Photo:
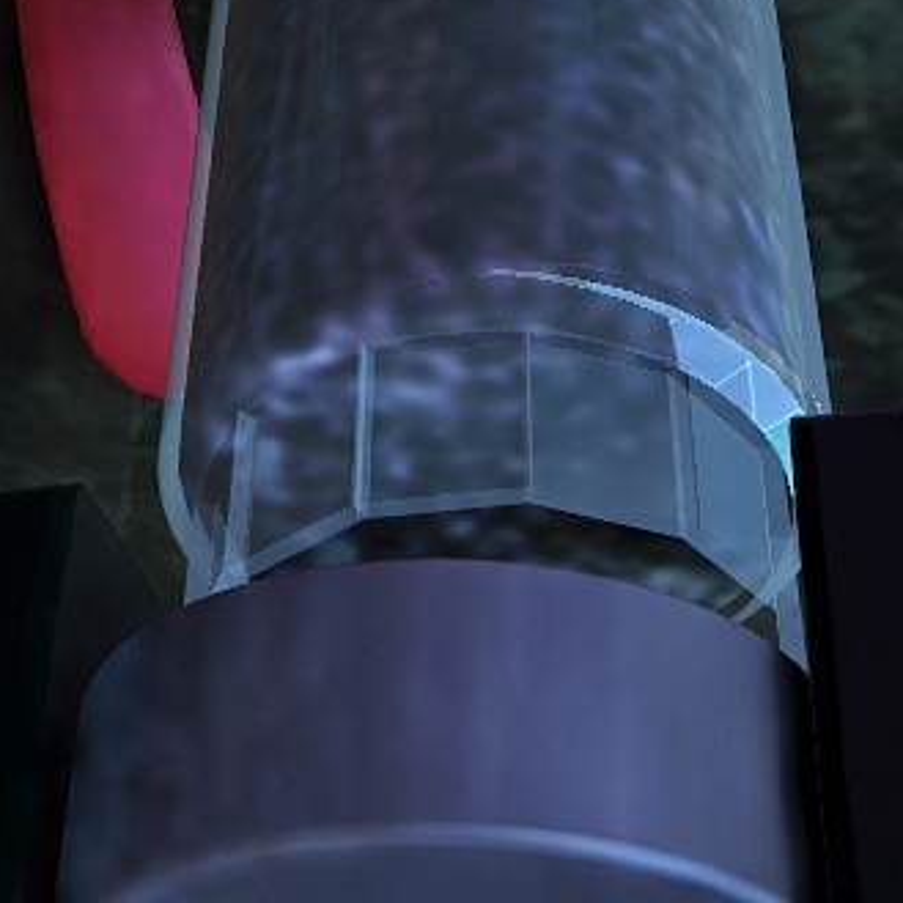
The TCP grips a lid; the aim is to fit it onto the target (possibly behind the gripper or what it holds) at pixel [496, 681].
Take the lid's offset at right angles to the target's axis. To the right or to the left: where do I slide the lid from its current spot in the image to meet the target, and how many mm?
To the right, 2 mm
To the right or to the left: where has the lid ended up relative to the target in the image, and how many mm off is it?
To the left, 2 mm
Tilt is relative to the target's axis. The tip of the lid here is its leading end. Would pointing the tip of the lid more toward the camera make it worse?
Yes
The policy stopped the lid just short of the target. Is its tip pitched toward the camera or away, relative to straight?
Its tip is pitched toward the camera.
